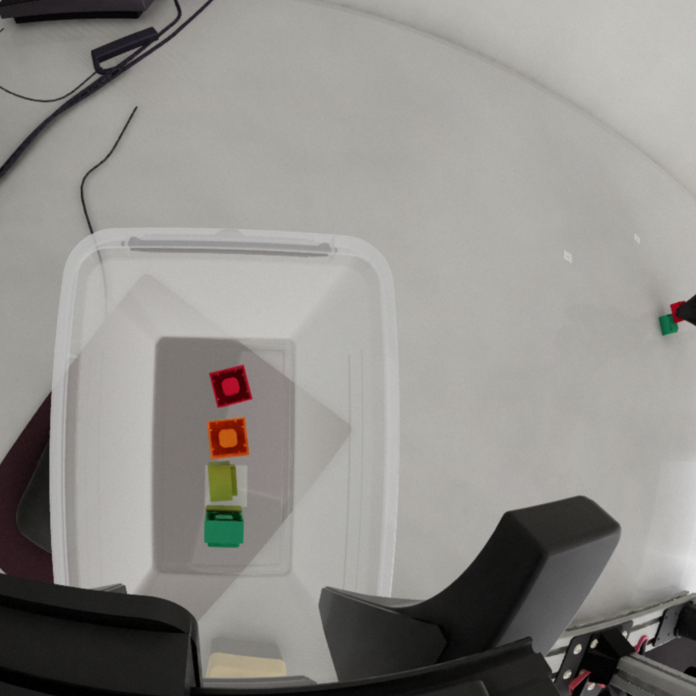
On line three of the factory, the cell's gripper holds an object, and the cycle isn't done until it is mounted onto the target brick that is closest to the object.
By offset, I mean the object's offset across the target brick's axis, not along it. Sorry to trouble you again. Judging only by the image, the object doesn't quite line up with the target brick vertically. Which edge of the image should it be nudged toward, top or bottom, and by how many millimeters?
Bottom, 14.4 mm
